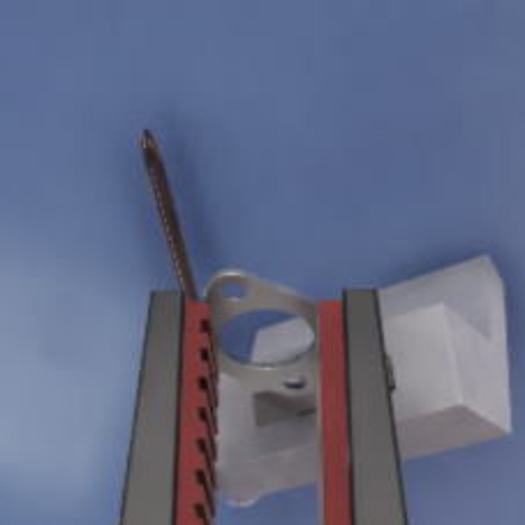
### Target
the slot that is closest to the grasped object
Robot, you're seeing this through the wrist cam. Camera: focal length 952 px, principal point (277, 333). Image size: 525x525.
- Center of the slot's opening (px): (321, 392)
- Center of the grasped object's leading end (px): (303, 392)
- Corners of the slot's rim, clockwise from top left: (251, 394), (390, 353), (396, 389), (255, 428)
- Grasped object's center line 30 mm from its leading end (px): (223, 273)
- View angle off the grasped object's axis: 39°
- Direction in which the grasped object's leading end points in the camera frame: [0.38, 0.57, 0.73]
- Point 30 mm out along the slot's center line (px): (221, 345)

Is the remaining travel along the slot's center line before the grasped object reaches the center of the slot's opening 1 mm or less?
No
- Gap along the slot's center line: 8 mm
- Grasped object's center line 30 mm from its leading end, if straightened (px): (194, 343)

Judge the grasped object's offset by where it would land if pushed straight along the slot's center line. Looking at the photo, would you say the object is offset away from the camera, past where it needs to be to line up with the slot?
No

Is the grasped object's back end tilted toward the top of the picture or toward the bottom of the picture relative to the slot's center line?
Up

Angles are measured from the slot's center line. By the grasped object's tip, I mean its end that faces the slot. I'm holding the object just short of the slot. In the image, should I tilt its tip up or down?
Up
